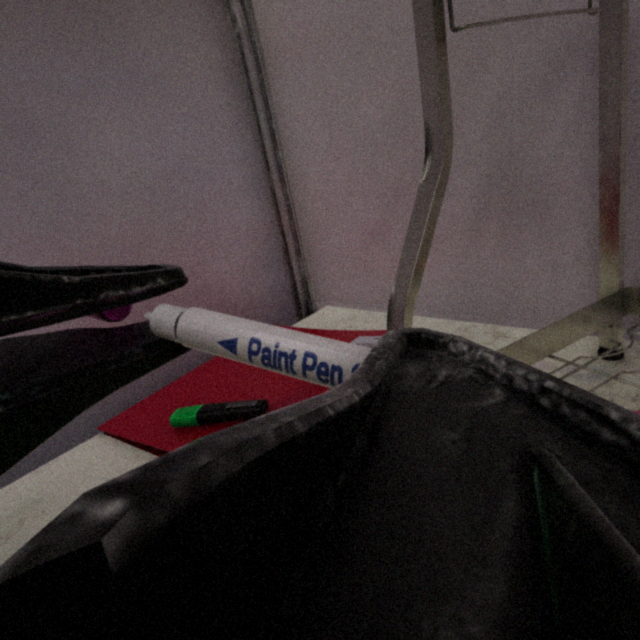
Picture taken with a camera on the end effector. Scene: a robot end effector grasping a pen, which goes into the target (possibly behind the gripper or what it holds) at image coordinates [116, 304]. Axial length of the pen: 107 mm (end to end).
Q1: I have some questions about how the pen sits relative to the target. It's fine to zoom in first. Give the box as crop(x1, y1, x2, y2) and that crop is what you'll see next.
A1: crop(0, 150, 310, 460)
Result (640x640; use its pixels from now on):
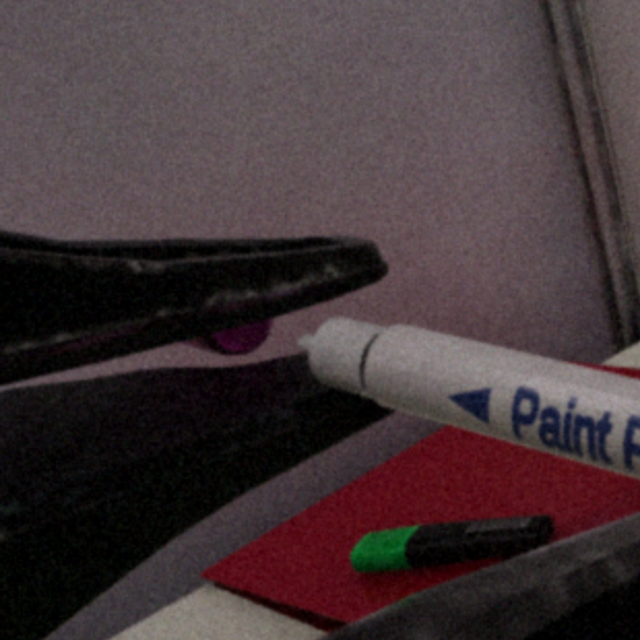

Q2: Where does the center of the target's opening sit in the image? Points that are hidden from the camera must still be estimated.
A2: (239, 319)

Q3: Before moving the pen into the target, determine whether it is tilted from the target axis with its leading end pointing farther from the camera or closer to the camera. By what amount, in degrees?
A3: closer, 13°

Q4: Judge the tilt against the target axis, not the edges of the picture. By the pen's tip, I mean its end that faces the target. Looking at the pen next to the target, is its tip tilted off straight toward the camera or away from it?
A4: Its tip is tilted off toward the camera.

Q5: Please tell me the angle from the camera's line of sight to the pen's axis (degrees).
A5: 44°

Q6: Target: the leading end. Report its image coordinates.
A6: (300, 342)

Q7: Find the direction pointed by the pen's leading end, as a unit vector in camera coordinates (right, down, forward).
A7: [-0.88, -0.19, 0.44]

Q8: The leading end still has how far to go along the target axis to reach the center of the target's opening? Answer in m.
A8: 0.0297 m

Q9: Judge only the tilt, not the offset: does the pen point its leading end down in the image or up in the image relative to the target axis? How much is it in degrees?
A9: up, 2°

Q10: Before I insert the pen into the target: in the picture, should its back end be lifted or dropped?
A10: Lifted

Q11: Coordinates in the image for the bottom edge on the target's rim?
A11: (232, 350)

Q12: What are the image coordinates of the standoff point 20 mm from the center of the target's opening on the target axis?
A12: (316, 335)

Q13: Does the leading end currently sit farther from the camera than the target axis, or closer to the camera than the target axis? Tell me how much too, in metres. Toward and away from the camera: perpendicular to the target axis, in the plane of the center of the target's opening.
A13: closer, 0.0078 m
